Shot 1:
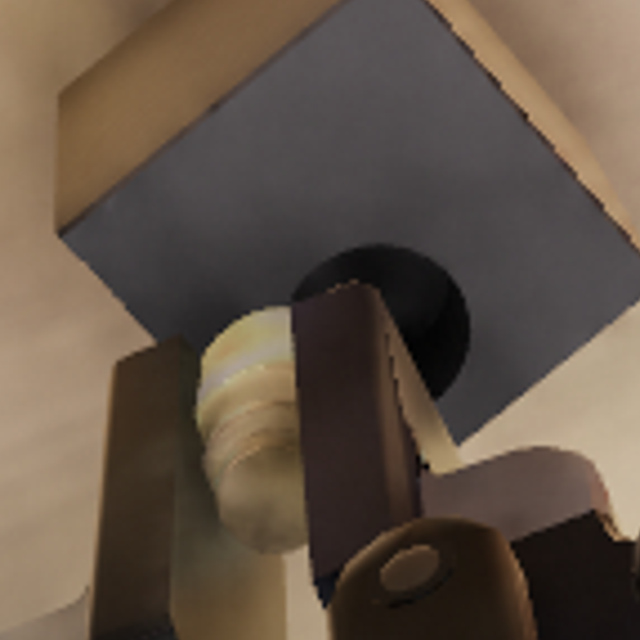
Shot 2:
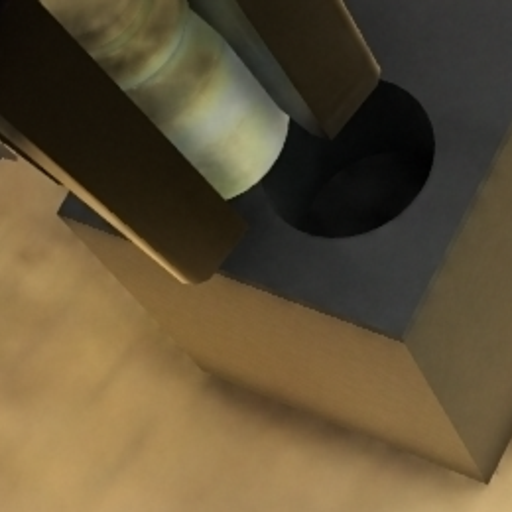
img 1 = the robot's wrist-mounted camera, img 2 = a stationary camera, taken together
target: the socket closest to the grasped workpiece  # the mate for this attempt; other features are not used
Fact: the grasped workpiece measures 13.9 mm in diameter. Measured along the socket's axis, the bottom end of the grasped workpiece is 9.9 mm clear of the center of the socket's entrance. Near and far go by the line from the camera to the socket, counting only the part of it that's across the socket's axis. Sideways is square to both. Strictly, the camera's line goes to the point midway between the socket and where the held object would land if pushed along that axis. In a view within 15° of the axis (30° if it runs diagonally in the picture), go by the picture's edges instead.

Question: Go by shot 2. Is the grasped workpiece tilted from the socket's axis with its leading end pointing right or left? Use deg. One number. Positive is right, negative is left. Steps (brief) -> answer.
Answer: Leading end at x=219, y=134
10 mm back along its center line: x=158, y=67
If it were straight, that would be at x=171, y=62
The difference has a component of 13.9 px left
At about 13.04 px/mm, that's 13.9 / 13.04 = 1.1 mm
Its tail end leans asin(1.1 / 10) = 6° that way, so its leading end points right
Answer: 6
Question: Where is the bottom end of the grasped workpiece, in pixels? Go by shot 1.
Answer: x=284, y=383
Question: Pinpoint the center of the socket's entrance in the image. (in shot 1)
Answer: x=375, y=335
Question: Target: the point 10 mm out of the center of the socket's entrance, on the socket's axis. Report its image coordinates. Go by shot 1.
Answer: x=390, y=386
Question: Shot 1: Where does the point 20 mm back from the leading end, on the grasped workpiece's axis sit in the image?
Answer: x=276, y=497
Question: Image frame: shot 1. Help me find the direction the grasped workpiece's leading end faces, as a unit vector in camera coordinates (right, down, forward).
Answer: [-0.03, -0.22, 0.97]
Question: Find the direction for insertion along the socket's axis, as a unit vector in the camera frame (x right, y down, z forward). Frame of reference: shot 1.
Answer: [-0.14, -0.24, 0.96]
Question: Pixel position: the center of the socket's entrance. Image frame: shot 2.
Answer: x=346, y=156
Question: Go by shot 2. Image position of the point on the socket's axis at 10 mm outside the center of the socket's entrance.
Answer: x=312, y=91
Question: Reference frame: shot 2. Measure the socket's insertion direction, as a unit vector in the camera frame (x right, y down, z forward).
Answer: [0.22, 0.28, 0.93]
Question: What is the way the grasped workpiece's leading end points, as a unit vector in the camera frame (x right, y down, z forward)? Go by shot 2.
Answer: [0.32, 0.25, 0.92]
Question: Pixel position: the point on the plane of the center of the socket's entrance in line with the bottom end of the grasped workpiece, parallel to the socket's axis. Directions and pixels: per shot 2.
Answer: x=259, y=195
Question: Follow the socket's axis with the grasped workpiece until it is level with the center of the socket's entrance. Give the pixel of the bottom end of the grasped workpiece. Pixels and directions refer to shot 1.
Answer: x=274, y=332
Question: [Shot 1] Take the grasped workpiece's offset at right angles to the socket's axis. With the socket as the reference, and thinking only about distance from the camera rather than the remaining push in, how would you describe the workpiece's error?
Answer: Closer to the camera than the target
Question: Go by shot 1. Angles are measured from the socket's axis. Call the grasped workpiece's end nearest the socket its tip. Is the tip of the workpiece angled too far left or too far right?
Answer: Too far right
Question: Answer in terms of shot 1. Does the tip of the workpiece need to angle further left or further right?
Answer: Further left
